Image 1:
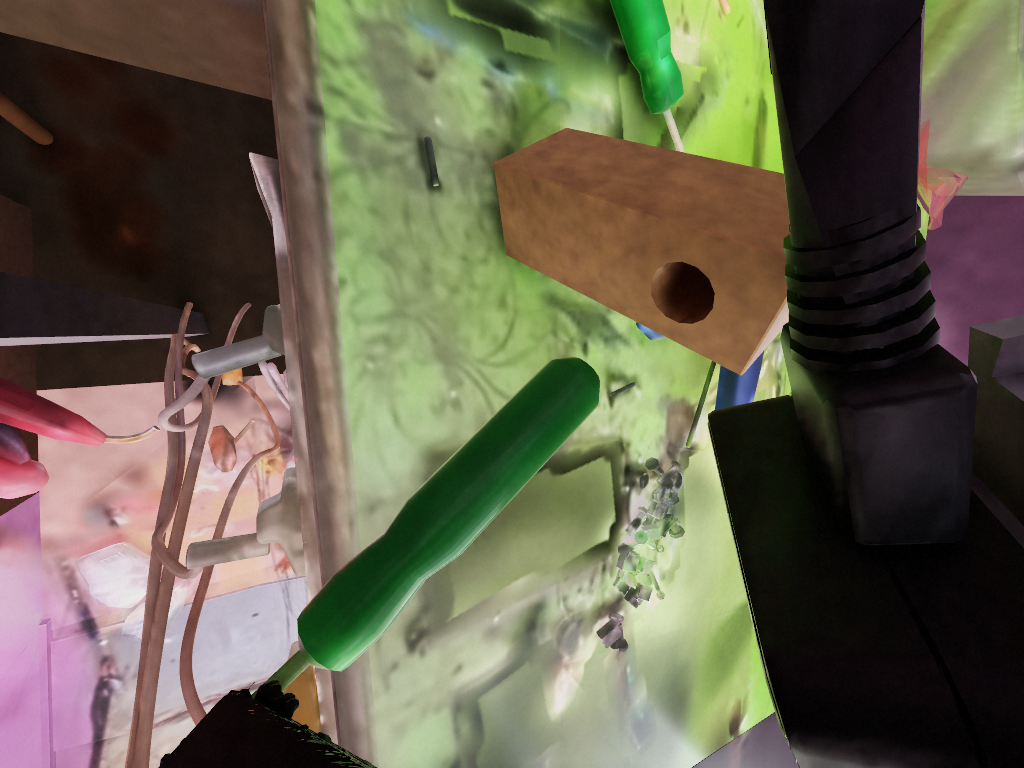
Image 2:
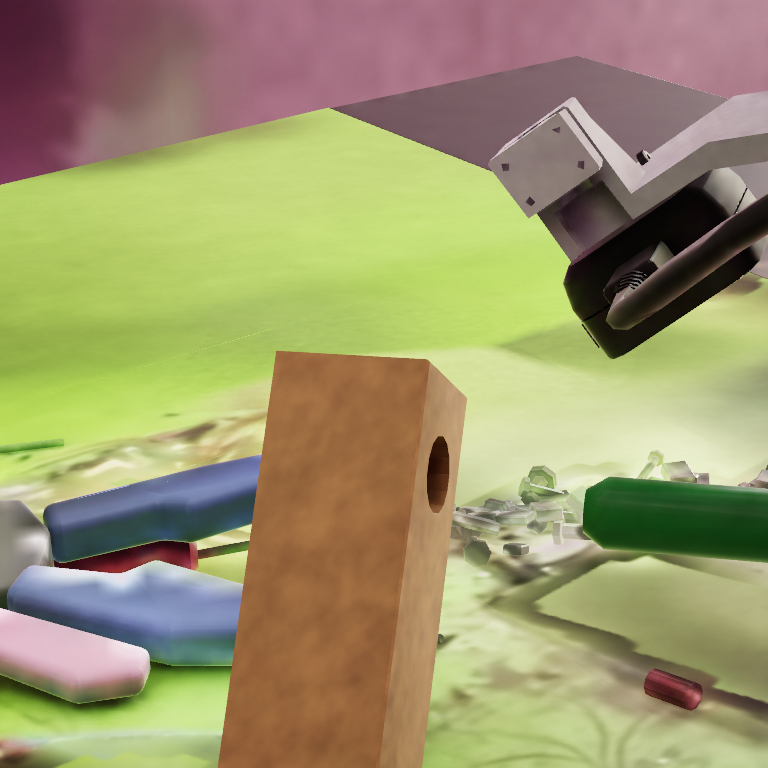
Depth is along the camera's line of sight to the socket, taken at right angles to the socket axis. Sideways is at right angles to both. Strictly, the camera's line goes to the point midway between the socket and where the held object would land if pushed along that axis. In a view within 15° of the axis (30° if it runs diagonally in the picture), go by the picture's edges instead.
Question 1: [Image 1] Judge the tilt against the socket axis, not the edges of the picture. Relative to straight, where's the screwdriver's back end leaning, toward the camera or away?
It's leaning away from the camera.

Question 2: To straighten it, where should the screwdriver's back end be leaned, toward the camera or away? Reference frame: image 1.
It should be leaned toward the camera.

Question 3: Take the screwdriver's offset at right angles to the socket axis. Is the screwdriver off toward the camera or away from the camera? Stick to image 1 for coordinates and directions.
away from the camera

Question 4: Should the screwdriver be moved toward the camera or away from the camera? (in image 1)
toward the camera

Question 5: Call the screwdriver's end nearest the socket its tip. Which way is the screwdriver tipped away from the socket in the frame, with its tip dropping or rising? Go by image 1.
rising

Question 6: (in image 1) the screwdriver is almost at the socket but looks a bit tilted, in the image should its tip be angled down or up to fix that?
its tip should be angled down.

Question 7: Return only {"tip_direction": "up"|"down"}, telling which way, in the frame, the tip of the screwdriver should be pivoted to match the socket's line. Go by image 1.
{"tip_direction": "down"}
